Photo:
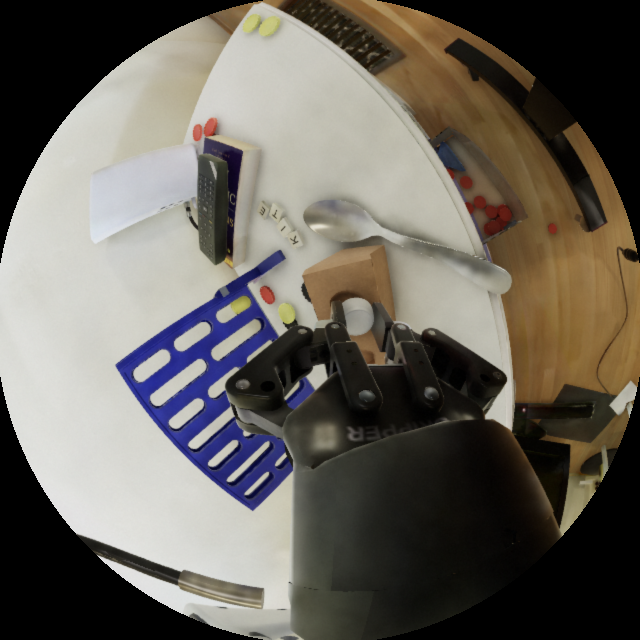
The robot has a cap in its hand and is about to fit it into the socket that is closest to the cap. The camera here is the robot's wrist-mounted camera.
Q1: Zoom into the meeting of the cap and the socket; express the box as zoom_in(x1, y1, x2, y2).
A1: zoom_in(290, 240, 390, 340)
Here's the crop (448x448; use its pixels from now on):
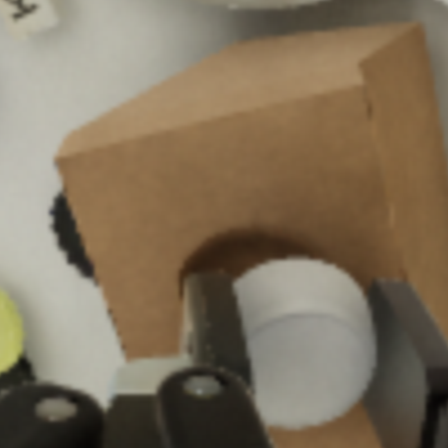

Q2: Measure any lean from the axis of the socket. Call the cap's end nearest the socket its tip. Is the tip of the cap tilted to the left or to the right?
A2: The tip is tilted to the left.

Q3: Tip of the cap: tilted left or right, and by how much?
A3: Left by 6°

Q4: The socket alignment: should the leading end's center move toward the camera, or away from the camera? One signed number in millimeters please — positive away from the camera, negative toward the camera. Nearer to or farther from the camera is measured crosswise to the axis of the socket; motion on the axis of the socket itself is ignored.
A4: 0.9

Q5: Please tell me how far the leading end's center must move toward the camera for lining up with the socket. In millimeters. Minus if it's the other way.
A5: -0.9

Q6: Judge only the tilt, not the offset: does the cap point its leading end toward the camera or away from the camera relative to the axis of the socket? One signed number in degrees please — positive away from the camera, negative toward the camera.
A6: -6

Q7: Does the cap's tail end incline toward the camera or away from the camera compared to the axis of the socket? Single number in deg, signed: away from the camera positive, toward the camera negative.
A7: 6

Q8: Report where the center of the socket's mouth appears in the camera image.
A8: [255, 300]

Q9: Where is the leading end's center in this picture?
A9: [290, 326]

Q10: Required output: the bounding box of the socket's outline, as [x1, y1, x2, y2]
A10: [174, 226, 336, 368]

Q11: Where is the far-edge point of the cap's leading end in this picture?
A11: [289, 388]

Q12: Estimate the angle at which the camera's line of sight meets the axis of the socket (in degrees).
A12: 29°

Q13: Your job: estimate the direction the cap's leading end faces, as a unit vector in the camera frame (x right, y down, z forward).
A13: [-0.01, -0.60, 0.80]

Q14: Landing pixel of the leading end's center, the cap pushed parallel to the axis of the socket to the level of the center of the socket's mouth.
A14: [288, 295]

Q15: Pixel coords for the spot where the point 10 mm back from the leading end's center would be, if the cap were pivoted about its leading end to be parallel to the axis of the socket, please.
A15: [291, 356]

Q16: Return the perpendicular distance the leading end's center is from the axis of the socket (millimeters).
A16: 6.3 mm
